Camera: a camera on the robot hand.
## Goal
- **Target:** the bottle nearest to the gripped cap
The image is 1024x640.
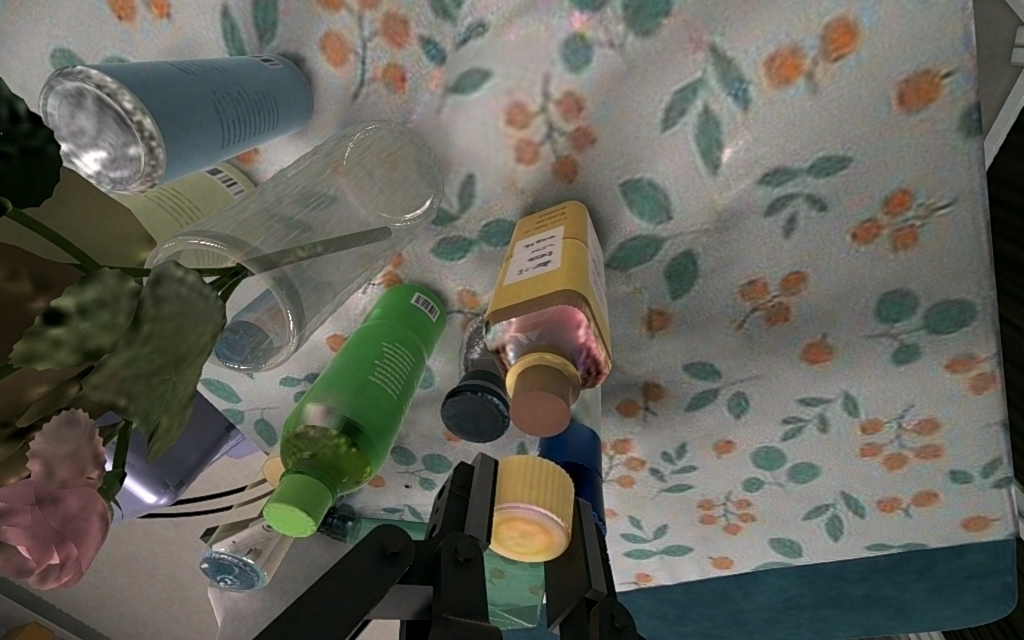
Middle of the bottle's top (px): [539, 415]
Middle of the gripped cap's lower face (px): [529, 485]
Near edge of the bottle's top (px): [542, 391]
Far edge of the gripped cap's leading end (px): [526, 512]
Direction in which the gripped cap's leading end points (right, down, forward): [0.16, -0.53, 0.83]
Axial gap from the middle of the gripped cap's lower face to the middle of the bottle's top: 38.6 mm
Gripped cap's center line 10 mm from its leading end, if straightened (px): [526, 509]
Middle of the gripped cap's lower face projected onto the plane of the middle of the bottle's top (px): [539, 409]
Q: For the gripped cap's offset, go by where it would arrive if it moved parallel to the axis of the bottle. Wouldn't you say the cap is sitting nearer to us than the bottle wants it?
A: Yes
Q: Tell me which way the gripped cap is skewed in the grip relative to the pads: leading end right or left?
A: Right
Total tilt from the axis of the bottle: 1.3°
